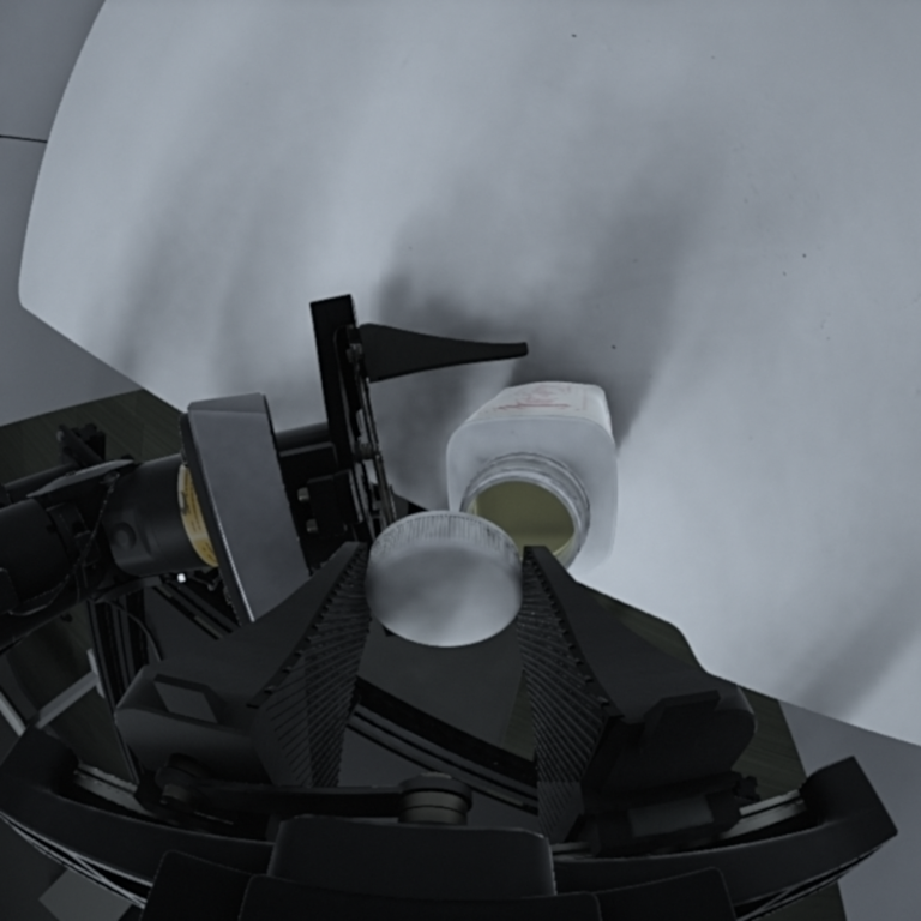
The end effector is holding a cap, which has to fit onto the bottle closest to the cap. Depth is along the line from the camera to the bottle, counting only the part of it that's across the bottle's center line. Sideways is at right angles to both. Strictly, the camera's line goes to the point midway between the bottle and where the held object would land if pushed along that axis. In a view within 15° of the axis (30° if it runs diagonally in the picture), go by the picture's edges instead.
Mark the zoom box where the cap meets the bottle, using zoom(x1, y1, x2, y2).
zoom(210, 370, 640, 800)
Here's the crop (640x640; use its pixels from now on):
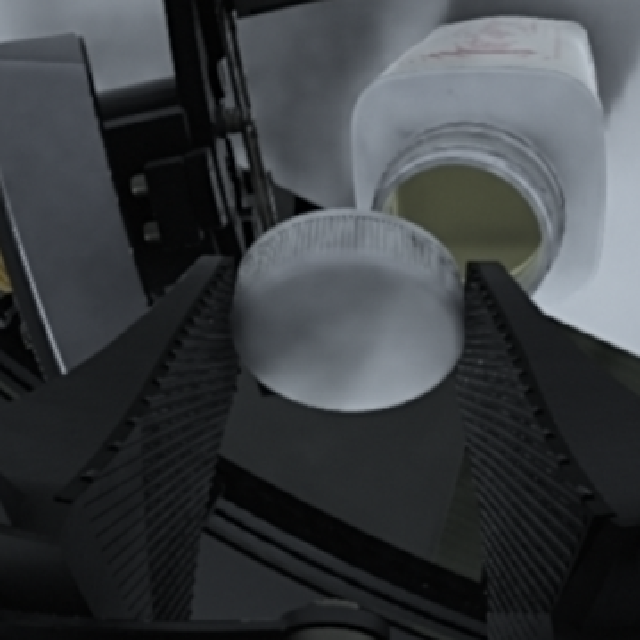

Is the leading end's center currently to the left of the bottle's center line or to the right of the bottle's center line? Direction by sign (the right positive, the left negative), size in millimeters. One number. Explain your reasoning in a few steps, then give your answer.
Leading end at (349, 297), bottle at (457, 246)
Gap along the axis ≈ 16.3 mm
Pushed straight on, it lands at (374, 257)
Its miss has a component of 69.6 px to the left
Scale that way ≈ 5.19 px/mm
Offset = 69.6 / 5.19 = 13.4 mm
Answer: -13.4

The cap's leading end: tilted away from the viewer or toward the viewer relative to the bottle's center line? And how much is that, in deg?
toward, 8°

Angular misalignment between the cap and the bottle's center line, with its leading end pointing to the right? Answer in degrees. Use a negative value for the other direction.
-20

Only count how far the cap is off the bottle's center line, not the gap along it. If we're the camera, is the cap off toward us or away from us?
away from us

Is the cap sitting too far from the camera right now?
Yes

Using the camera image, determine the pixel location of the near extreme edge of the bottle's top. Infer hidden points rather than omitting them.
(498, 167)

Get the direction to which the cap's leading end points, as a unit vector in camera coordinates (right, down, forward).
[0.00, -0.52, 0.85]

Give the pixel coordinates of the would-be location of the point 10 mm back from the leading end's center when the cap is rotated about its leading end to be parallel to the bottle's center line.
(331, 326)

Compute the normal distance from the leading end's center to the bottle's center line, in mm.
16.9 mm
